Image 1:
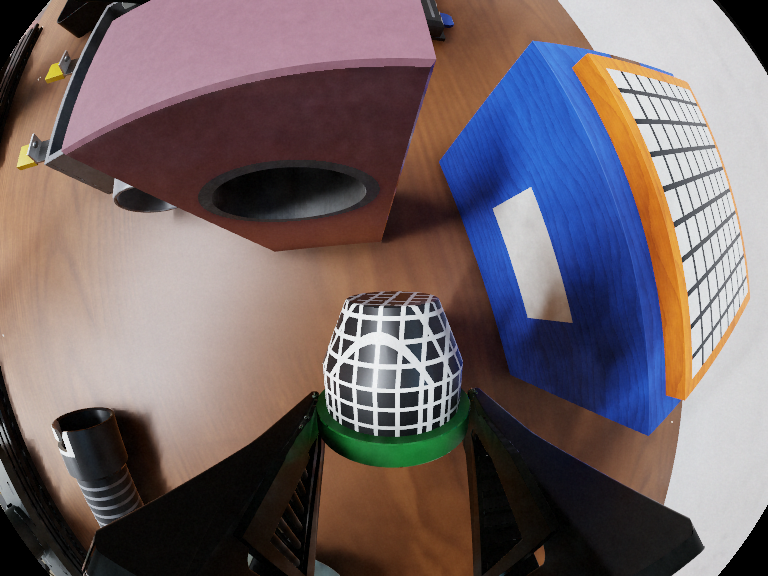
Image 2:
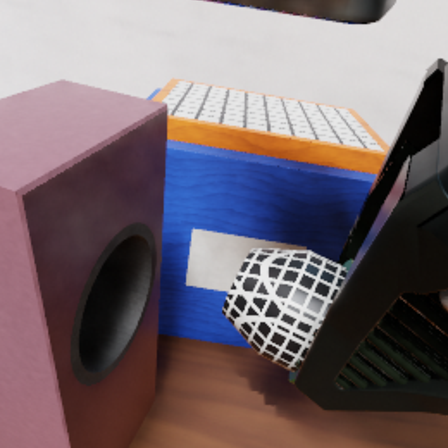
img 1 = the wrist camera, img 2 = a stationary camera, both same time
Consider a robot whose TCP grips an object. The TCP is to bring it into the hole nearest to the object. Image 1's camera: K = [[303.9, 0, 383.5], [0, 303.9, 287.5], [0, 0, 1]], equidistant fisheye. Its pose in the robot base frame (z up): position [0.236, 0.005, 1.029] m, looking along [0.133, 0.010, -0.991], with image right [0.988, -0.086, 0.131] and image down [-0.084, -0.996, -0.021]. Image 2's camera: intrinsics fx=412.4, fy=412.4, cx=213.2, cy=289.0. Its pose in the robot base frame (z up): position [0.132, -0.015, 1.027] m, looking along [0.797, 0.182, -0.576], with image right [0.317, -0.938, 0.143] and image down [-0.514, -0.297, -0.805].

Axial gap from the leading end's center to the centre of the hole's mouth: 0.030 m

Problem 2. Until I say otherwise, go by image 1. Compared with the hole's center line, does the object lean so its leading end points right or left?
Right

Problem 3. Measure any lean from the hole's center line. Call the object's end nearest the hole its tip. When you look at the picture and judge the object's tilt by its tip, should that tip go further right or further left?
The tip should go further left.
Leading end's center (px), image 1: [392, 297]
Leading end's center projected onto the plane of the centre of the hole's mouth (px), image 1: [382, 188]
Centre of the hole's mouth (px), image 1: [288, 199]
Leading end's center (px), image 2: [238, 280]
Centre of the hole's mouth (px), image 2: [120, 304]

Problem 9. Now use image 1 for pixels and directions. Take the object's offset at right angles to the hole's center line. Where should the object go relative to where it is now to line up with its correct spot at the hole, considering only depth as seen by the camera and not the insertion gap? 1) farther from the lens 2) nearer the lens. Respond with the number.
1
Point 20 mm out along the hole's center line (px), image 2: [179, 324]
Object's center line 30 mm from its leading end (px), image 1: [392, 398]

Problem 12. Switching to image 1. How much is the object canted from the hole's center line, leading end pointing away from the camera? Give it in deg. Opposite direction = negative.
-9

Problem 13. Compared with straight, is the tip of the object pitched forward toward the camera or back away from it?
The tip is pitched forward toward the camera.
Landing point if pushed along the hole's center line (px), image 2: [157, 255]
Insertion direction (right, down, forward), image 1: [-0.09, -1.00, 0.01]
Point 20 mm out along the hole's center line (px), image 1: [291, 268]

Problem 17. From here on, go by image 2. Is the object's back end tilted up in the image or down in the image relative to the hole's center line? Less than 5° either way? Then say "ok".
Down

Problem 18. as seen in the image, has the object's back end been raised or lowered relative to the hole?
it's been lowered.
